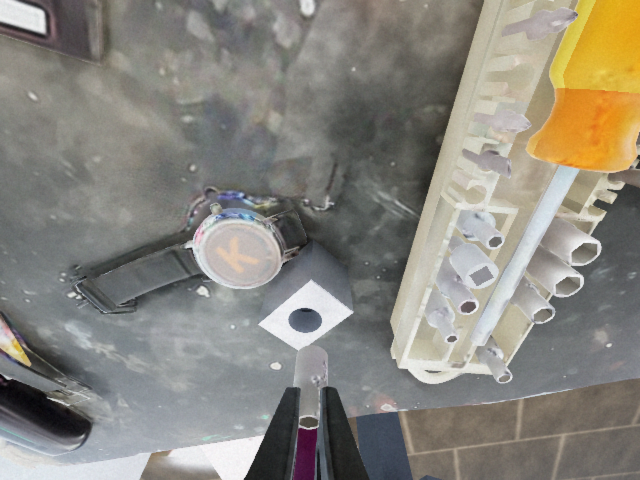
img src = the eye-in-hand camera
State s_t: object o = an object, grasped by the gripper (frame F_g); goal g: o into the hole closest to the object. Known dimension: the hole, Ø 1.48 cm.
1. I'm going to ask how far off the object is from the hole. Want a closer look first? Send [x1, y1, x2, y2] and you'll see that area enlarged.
[200, 270, 380, 450]
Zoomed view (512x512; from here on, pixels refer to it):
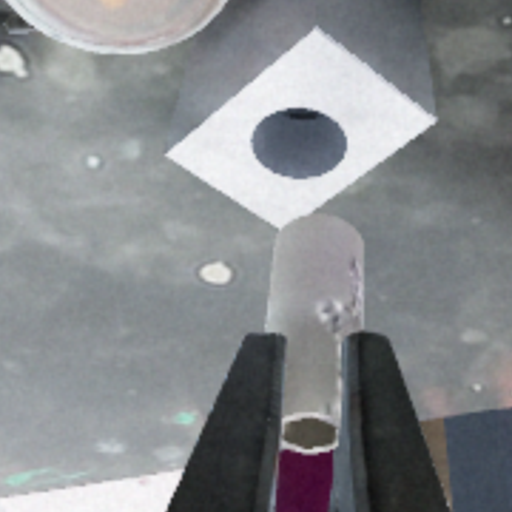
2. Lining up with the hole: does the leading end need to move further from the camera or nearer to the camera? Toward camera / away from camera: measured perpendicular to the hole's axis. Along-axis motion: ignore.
Nearer
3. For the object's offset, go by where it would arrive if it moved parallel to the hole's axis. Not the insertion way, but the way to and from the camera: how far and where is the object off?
2 mm too far from the camera
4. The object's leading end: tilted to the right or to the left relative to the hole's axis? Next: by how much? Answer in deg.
Right, 1°
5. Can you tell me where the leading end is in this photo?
(319, 242)
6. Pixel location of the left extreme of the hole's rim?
(250, 142)
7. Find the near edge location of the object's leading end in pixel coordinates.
(321, 211)
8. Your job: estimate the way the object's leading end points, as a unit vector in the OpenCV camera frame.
[0.02, -0.48, 0.88]
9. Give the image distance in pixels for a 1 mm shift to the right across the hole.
6.6
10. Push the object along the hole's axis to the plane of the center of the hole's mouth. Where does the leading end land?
(322, 154)
